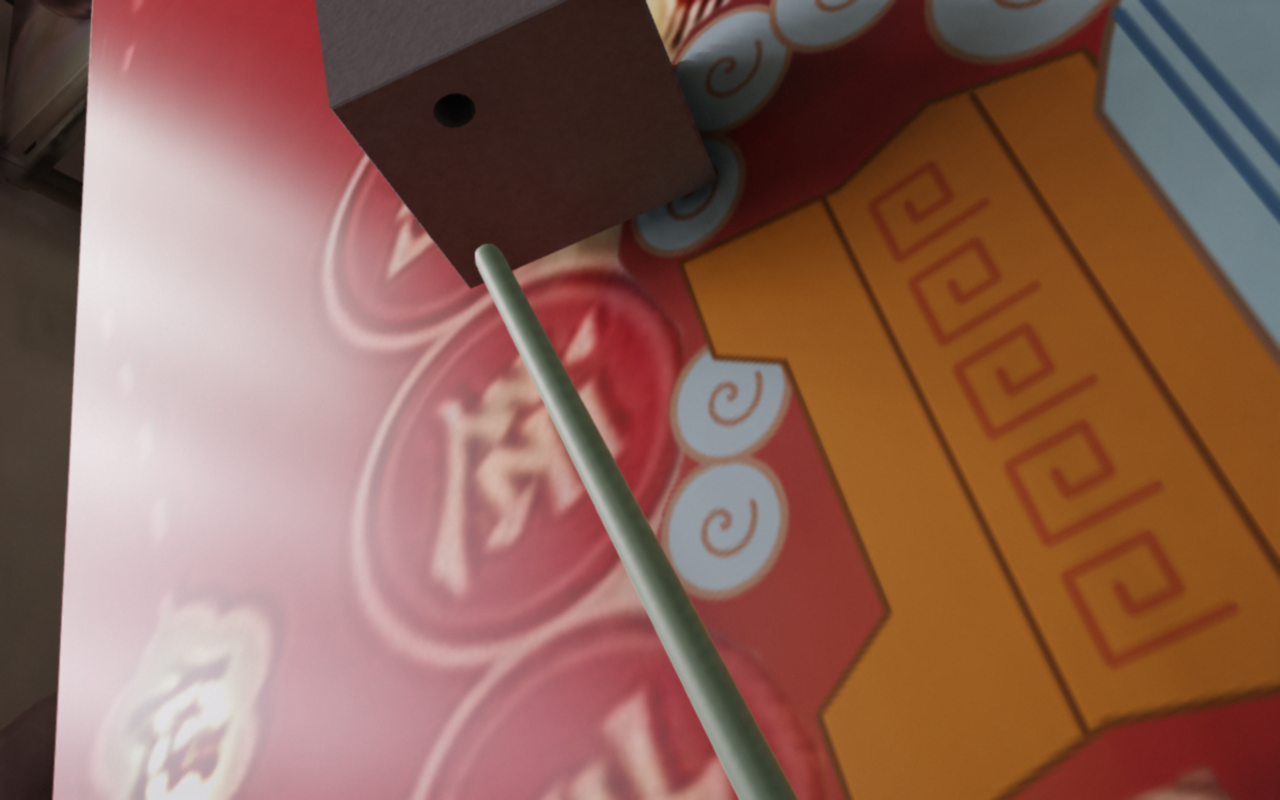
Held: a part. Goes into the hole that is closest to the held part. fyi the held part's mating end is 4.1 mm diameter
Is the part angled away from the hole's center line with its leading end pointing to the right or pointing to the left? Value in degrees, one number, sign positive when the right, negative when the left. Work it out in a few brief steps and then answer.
Leading end at (484, 249)
50 mm back along its center line: (635, 542)
If it were straight, that would be at (558, 568)
The difference has a component of 81.1 px to the right
At about 8.9 px/mm, that's 81.1 / 8.9 = 9.1 mm
Its tail end leans asin(9.1 / 50) = 10° that way, so its leading end points to the left
=> -10

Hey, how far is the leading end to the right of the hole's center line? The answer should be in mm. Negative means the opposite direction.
-0.4

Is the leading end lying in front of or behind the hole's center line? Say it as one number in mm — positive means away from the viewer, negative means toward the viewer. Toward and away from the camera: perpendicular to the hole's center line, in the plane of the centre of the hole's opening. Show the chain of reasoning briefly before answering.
Leading end at (484, 249), hole at (454, 110)
Gap along the axis ≈ 33.8 mm
Pushed straight in, it lands at (448, 93)
Its miss has a component of 18.3 px toward the viewer
Scale that way ≈ 5.22 px/mm
Offset = 18.3 / 5.22 = 3.5 mm
=> -3.5

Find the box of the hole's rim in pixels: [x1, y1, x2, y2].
[433, 93, 475, 127]

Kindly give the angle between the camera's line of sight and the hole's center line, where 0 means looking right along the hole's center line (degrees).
39°

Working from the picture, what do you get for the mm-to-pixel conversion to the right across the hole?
6.4

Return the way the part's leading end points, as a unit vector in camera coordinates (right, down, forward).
[-0.42, -0.73, 0.54]
